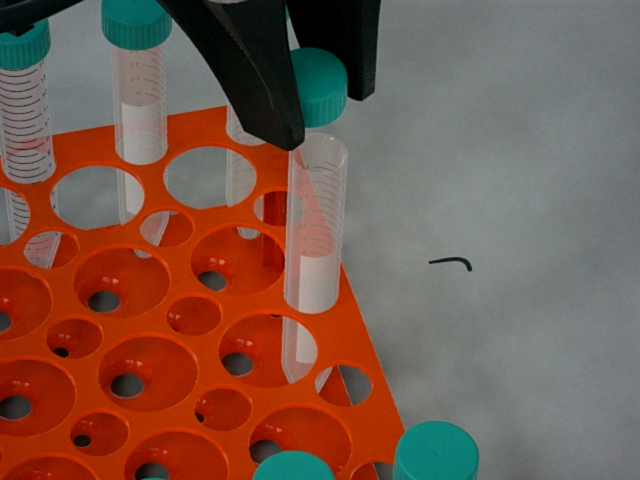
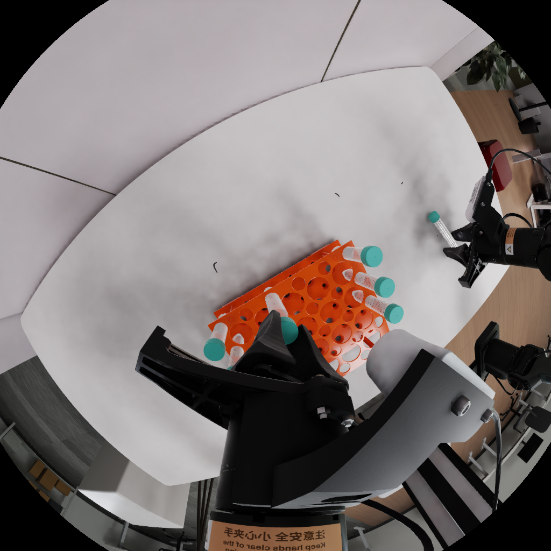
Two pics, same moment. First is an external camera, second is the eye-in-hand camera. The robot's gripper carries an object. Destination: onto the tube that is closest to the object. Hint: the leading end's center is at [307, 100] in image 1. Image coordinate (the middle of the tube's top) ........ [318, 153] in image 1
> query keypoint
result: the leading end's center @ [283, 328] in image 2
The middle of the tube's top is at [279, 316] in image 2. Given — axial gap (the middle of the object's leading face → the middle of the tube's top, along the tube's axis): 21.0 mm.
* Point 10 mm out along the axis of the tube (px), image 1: [319, 128]
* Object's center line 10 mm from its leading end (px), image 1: [308, 74]
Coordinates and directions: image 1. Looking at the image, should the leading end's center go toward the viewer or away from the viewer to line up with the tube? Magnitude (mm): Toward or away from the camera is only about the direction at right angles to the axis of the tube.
Away, 0.2 mm
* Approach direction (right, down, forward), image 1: [-0.03, 0.67, 0.74]
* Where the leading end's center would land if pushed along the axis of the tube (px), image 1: [305, 153]
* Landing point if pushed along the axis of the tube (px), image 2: [280, 319]
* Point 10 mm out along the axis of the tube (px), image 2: [280, 319]
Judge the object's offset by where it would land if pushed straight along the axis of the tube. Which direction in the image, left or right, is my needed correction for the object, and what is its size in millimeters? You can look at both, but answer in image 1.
Right, 3.7 mm
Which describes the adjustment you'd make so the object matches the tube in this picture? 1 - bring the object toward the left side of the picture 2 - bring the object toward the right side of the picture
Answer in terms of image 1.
2
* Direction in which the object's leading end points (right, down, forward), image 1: [-0.03, 0.66, 0.76]
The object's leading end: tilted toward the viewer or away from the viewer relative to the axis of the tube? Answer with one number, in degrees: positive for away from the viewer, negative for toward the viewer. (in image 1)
1
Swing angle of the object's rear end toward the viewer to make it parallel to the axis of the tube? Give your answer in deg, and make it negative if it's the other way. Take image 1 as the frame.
-1
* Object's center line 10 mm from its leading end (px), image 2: [285, 333]
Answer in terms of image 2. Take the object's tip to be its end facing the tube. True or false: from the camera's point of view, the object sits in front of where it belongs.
False
